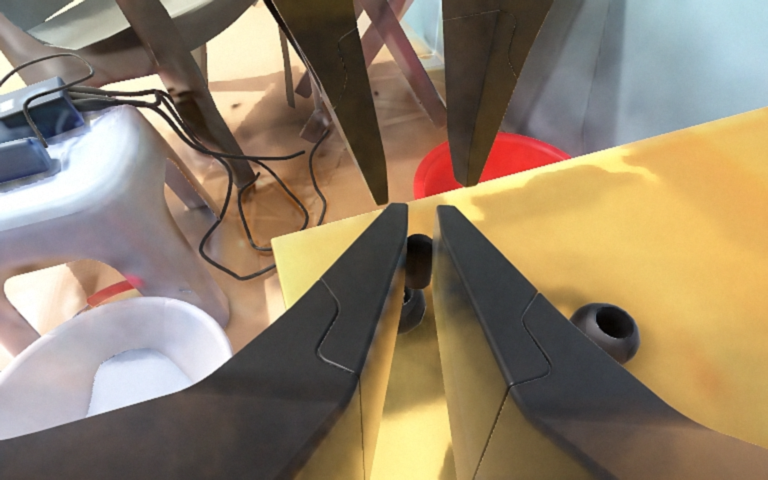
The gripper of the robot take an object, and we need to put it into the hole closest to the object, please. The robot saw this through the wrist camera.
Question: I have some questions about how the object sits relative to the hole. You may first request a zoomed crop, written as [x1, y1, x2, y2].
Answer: [350, 220, 470, 340]
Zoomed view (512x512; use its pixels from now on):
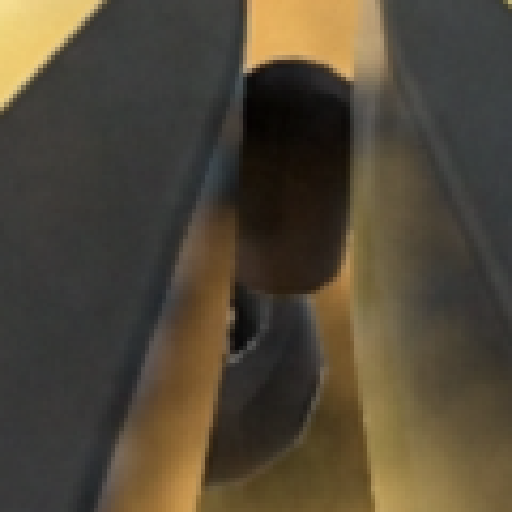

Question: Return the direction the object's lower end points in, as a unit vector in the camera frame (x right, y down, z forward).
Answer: [-0.01, 0.76, 0.65]

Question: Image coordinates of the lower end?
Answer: (281, 255)

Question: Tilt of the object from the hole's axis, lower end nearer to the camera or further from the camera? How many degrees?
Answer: 11° nearer

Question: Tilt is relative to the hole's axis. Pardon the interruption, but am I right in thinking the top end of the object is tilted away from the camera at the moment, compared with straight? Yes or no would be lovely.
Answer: Yes

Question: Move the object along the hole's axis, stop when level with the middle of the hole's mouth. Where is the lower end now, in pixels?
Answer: (274, 335)

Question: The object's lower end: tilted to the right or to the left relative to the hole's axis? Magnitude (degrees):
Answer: 0°

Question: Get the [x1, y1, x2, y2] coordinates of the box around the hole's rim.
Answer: [127, 245, 264, 365]

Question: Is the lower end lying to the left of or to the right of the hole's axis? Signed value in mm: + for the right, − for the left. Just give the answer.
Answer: 5.2

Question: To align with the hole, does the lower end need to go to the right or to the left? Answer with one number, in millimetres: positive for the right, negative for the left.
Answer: -5.2

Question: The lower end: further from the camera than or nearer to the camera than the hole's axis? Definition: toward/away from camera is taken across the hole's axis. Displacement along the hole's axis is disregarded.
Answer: Nearer

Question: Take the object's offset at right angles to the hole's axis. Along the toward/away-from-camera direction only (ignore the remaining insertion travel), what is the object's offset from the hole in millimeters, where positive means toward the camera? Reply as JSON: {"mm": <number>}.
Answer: {"mm": 2.0}

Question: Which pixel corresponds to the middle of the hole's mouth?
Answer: (196, 303)

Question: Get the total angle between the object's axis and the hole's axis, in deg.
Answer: 11
